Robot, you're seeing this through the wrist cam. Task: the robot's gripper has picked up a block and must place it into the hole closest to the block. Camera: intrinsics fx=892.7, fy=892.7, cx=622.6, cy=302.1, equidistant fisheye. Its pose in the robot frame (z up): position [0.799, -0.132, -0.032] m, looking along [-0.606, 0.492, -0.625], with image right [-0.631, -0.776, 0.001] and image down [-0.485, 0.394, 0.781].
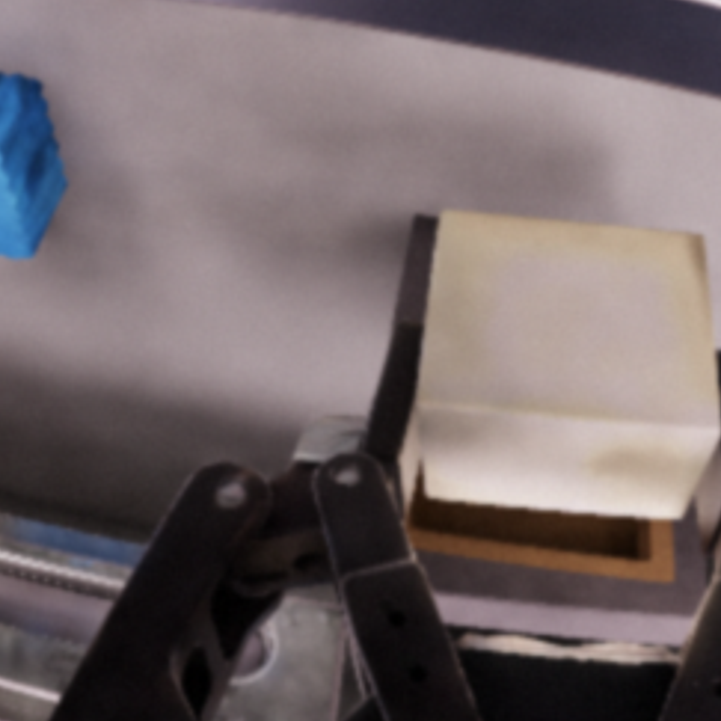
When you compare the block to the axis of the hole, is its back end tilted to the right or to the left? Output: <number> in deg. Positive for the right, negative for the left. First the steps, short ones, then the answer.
Leading end at (556, 416)
30 mm back along its center line: (570, 341)
If it were straight, that would be at (589, 337)
The difference has a component of 15.9 px to the left
At about 5.25 px/mm, that's 15.9 / 5.25 = 3.0 mm
Its back end leans asin(3.0 / 30) = 6° that way, so its leading end points to the right
Answer: -6

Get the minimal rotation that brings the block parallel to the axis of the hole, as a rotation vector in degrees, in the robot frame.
[2, 2, -7]

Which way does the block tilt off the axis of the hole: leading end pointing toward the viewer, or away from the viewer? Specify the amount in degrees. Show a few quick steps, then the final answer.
Leading end at (556, 416)
30 mm back along its center line: (570, 341)
If it were straight, that would be at (589, 337)
The difference has a component of 9.9 px toward the viewer
At about 4.14 px/mm, that's 9.9 / 4.14 = 2.4 mm
Its back end leans asin(2.4 / 30) = 5° that way, so its leading end points away from the viewer
Answer: Away, 5°

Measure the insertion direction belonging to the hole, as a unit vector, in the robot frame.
[-0.58, 0.81, 0.00]

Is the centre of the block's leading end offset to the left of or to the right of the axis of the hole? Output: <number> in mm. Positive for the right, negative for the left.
1.0

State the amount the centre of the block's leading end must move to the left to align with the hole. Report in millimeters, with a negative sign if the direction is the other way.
1.0

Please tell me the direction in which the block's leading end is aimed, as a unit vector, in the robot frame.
[-0.67, 0.74, -0.05]

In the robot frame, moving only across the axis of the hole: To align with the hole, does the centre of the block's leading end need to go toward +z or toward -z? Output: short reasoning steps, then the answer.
Move to the right ≈ -1.0 mm, along [-0.78, -0.56, 0.28]
Move away from the viewer ≈ 2.3 mm, along [-0.23, -0.16, -0.96]
z: -1.0 × 0.28 + 2.3 × -0.96 = -2.5 mm
Answer: -z

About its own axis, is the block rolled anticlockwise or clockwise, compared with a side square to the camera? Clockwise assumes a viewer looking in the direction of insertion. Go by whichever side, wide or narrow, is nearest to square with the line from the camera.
Anticlockwise
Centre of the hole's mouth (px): (535, 455)
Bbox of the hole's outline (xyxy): [406, 353, 651, 561]
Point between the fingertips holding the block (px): (564, 359)
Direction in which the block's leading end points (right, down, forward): [-0.15, 0.58, 0.80]
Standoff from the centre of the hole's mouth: 23.1 mm
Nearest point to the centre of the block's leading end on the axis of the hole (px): (555, 406)
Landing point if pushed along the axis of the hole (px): (536, 464)
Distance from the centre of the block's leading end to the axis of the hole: 2.5 mm
